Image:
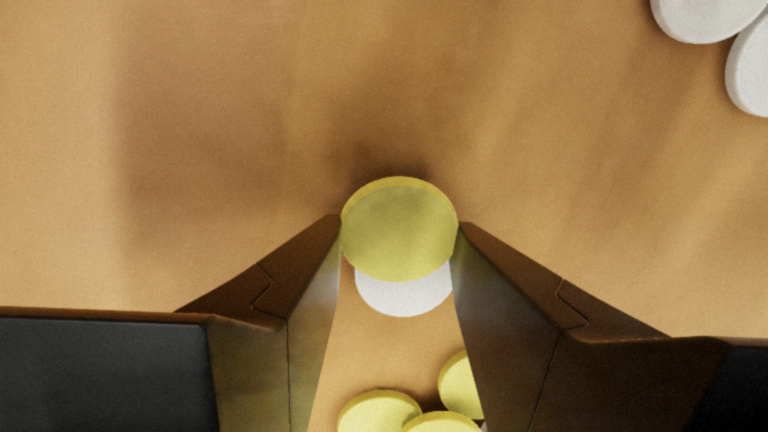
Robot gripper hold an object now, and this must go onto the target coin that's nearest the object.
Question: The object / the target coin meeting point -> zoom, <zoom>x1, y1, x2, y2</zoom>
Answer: <zoom>150, 0, 550, 400</zoom>
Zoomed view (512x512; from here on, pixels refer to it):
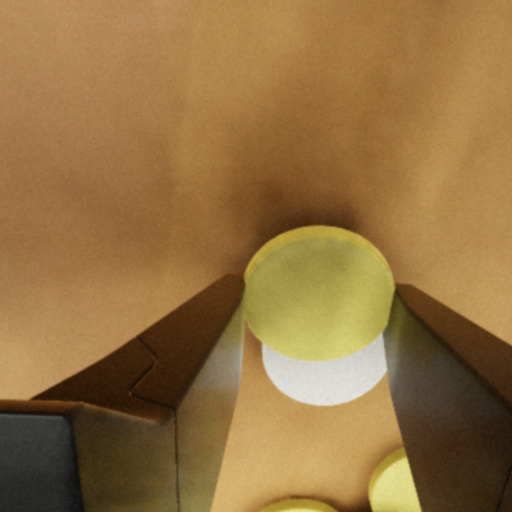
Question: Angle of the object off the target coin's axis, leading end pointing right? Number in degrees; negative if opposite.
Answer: 6
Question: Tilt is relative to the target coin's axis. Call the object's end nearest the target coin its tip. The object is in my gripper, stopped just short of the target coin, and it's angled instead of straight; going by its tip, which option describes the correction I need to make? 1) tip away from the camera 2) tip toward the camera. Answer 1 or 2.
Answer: 1
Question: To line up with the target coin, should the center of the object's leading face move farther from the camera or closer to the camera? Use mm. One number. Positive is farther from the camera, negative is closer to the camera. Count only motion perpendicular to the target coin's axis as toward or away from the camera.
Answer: 18.1
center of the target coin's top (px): (328, 351)
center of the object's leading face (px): (317, 291)
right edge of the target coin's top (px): (394, 336)
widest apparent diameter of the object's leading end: 151 px
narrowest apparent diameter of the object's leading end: 125 px
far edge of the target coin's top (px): (341, 405)
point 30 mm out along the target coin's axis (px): (351, 446)
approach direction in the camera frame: [-0.08, -0.40, 0.91]
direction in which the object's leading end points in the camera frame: [-0.01, -0.53, 0.85]
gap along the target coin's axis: 7.4 mm
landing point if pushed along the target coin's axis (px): (313, 276)
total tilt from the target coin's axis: 9°
